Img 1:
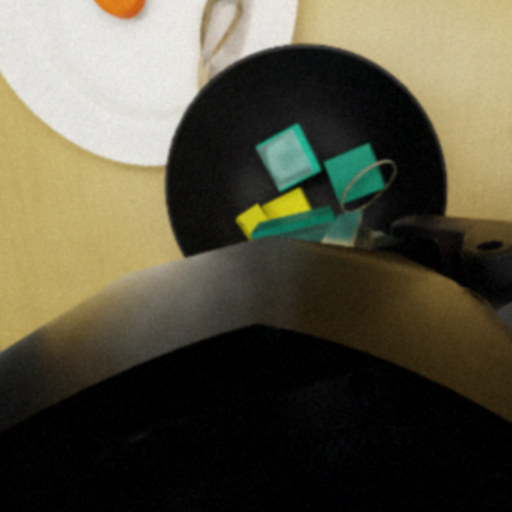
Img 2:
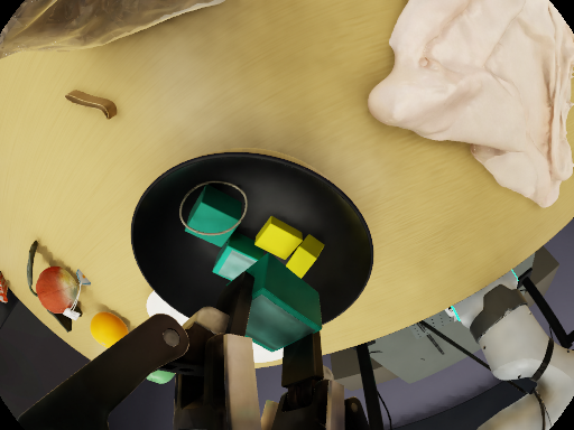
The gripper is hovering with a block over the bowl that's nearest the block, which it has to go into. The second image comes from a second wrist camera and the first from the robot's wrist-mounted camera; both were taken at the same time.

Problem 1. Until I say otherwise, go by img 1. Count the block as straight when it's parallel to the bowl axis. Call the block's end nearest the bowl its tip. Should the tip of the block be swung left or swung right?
It should be swung right.

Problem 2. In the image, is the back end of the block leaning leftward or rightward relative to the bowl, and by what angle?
Rightward, 5.7°

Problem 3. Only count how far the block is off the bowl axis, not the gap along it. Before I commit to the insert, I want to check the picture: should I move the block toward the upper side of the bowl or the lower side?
Move it toward the upper side in the picture.

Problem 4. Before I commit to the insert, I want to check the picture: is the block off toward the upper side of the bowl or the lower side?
It's off toward the lower side in the picture.

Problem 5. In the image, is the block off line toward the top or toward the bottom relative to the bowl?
Toward the bottom
